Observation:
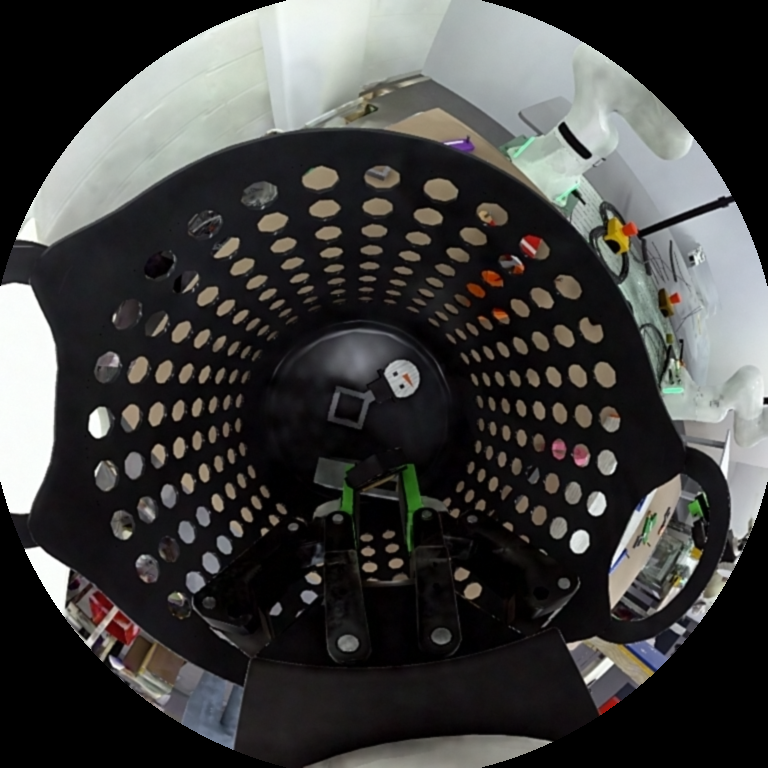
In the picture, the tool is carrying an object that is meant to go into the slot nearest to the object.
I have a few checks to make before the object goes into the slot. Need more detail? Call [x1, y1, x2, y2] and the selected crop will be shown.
[320, 430, 420, 530]
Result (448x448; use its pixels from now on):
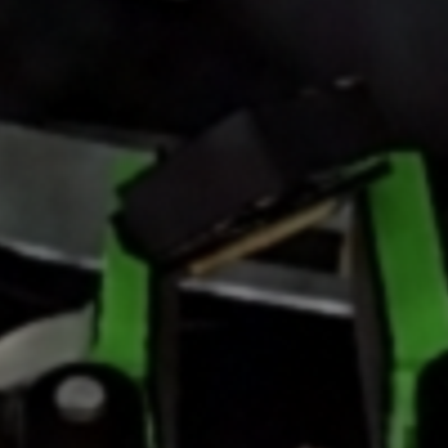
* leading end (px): [246, 223]
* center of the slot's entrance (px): [249, 227]
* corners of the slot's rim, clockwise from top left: [145, 175], [364, 214], [354, 277], [133, 238]
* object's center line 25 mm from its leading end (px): [250, 202]
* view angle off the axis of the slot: 5°
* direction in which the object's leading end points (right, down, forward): [-0.05, 0.44, 0.90]
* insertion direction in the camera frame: [-0.04, 0.43, 0.90]
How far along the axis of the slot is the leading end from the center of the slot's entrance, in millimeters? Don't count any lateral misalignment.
Unclear when looking along the axis: about 5 to 24 mm. A look from the side would help.
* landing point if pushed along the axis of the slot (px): [245, 229]
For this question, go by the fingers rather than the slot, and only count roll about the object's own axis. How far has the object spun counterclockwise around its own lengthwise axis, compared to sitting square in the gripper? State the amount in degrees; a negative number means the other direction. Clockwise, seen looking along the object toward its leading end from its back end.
+23
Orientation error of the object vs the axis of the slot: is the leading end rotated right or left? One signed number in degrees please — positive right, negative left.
-1
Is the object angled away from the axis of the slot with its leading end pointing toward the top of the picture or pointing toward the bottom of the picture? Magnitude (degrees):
down, 1°
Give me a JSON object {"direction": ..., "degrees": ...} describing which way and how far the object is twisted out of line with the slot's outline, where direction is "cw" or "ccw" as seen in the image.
{"direction": "ccw", "degrees": 35}
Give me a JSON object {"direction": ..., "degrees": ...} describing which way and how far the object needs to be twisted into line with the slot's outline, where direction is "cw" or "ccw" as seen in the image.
{"direction": "cw", "degrees": 35}
